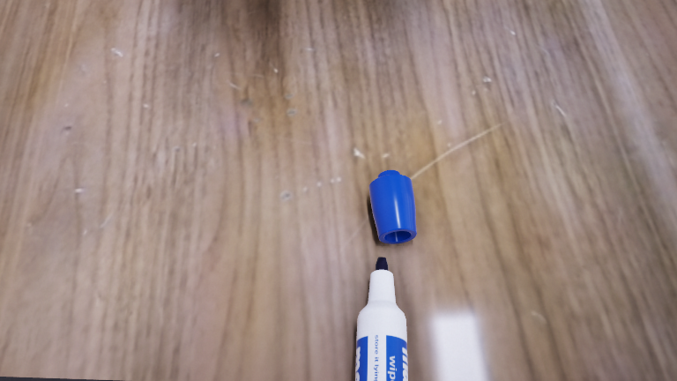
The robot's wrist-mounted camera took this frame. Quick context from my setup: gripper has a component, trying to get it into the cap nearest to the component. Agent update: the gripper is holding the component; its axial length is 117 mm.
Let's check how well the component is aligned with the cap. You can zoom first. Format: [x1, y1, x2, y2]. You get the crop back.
[330, 200, 480, 350]
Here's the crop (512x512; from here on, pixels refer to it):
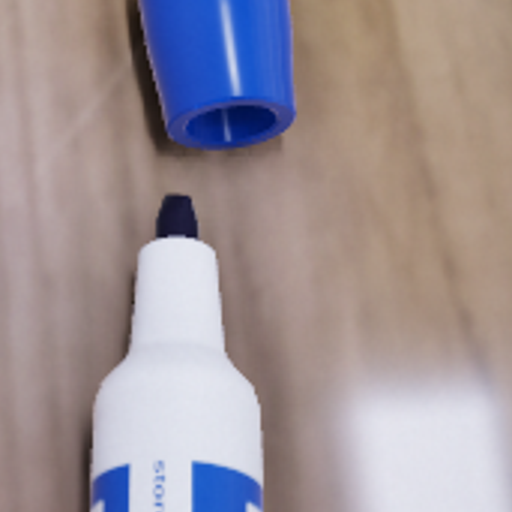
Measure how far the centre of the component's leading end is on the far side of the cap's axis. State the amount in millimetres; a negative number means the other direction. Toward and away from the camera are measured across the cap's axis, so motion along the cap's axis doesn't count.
4.5
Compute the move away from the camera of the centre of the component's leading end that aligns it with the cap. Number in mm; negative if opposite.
-4.5
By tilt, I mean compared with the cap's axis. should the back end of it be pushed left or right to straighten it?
right
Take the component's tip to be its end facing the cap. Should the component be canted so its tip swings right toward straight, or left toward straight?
Left
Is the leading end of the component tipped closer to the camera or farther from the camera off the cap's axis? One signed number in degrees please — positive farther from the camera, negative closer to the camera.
9
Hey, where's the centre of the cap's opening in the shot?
(231, 125)
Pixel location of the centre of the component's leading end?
(172, 189)
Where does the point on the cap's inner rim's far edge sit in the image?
(233, 142)
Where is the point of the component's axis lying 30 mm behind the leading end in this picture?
(171, 435)
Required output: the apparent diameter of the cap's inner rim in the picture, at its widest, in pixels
91 px
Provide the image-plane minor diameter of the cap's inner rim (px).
35 px
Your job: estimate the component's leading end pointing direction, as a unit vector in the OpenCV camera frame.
[0.05, -0.81, 0.59]
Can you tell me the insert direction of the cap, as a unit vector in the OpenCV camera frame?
[-0.08, -0.88, 0.47]
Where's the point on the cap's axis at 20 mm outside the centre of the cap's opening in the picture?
(255, 291)
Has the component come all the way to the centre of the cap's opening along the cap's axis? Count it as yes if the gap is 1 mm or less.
no
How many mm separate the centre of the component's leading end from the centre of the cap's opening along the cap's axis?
5.3 mm
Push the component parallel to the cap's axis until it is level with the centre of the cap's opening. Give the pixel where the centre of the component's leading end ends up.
(167, 147)
